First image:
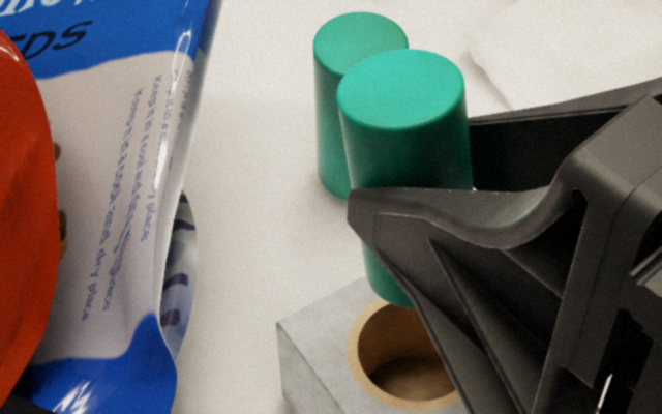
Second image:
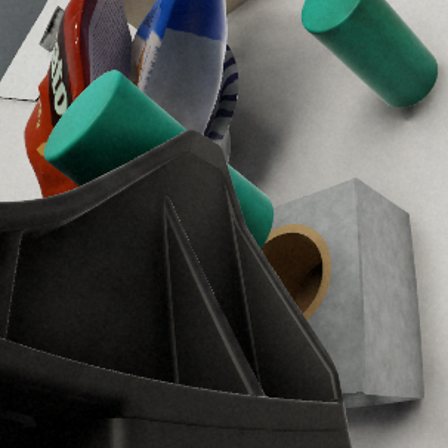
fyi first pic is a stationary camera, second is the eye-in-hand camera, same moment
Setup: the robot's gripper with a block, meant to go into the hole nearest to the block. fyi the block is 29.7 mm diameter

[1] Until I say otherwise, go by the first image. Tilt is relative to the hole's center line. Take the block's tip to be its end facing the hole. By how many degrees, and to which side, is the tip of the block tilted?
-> 8° to the right

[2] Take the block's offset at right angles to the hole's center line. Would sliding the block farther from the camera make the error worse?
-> Yes

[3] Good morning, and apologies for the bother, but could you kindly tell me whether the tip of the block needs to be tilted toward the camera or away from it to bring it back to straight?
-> Away
